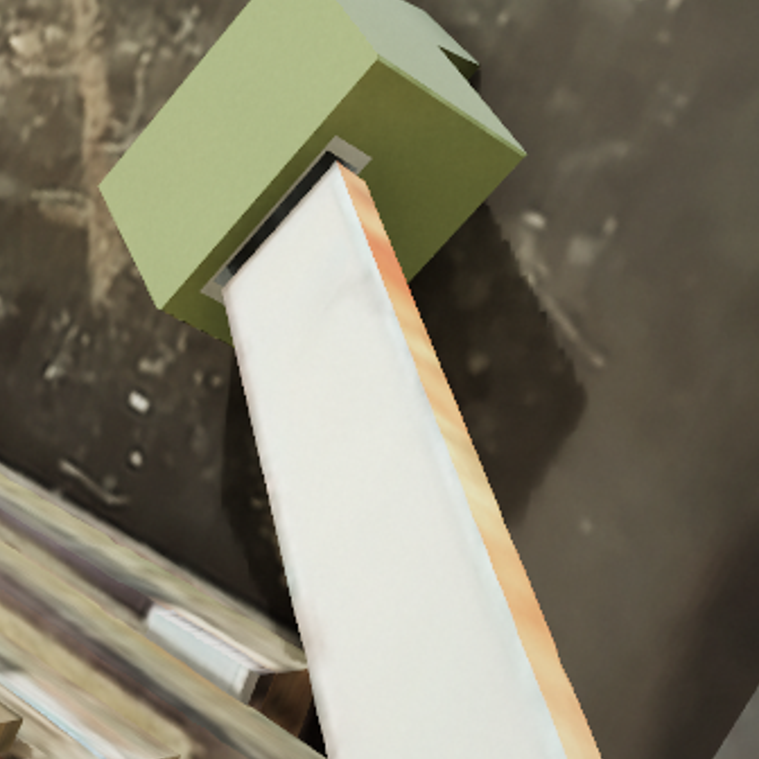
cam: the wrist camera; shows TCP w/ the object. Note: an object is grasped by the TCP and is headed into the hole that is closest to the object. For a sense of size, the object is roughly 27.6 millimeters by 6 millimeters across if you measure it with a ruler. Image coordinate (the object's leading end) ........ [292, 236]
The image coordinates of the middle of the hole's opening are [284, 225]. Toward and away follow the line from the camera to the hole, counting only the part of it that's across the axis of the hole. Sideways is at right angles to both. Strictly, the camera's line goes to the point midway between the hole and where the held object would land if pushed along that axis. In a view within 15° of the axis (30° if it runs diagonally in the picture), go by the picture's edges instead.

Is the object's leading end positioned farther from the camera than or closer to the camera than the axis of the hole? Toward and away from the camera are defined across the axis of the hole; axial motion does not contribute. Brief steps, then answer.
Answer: Leading end at [292, 236], hole at [284, 225]
Gap along the axis ≈ 9.9 mm
Pushed straight in, it lands at [271, 201]
Its miss has a component of 27.5 px closer to the camera
Scale that way ≈ 4.75 px/mm
Offset = 27.5 / 4.75 = 5.8 mm
So: Closer
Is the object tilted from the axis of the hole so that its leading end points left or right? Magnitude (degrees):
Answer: Right, 6 degrees
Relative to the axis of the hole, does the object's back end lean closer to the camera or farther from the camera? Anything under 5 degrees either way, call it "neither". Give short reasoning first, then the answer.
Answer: If it were straight, the object would be seen about 41° from end-on
It's seen about 28° from end-on
Its back end leans 41 - 28 = 13° closer to the camera, so its leading end points farther from the camera
So: Closer
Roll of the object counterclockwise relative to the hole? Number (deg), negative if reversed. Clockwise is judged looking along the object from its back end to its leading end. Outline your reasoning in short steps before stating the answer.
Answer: Across its leading end, its midline runs from [236, 299] to [350, 171]
Matched to the hole, that would run from [236, 299] to [350, 171]
So it's rolled about 0°
So: 0
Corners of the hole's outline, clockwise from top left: [327, 150], [358, 169], [244, 298], [212, 281]
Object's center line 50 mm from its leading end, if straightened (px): [417, 441]
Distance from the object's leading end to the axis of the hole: 5.8 mm
